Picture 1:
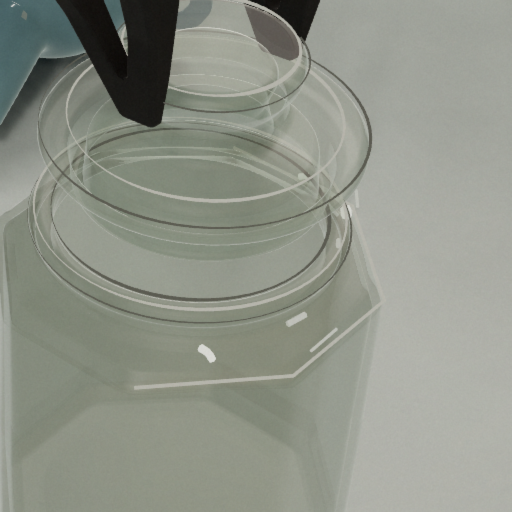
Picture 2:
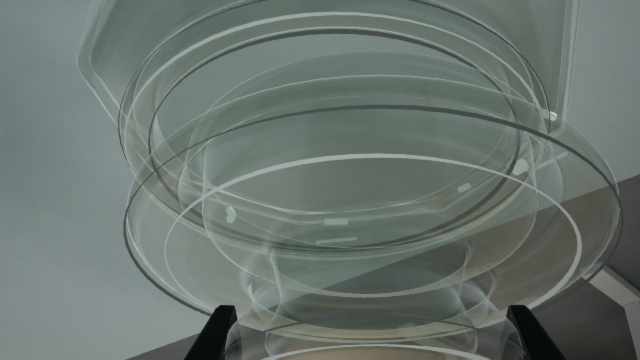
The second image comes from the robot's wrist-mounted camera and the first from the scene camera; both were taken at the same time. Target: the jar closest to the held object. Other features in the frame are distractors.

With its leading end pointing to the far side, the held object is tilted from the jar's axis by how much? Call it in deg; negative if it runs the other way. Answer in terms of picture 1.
1
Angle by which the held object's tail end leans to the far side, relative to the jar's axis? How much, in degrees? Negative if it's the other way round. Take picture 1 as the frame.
-1
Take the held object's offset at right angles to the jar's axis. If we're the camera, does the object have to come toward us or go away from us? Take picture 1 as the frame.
toward us
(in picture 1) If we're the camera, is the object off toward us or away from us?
away from us
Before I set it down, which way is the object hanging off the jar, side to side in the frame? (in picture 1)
Right
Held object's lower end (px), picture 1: [200, 180]
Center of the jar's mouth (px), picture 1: [189, 208]
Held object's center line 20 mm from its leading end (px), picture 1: [205, 126]
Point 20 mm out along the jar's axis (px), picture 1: [194, 153]
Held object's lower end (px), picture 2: [366, 169]
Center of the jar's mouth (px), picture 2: [331, 163]
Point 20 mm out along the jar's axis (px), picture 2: [332, 241]
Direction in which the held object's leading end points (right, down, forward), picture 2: [0.01, -0.84, 0.54]
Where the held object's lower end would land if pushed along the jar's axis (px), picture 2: [365, 152]
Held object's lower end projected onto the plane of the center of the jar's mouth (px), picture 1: [199, 193]
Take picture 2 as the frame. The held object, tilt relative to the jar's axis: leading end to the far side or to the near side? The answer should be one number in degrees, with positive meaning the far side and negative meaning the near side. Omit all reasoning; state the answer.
-1
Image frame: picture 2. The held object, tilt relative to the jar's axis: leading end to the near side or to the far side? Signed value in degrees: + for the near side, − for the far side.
1
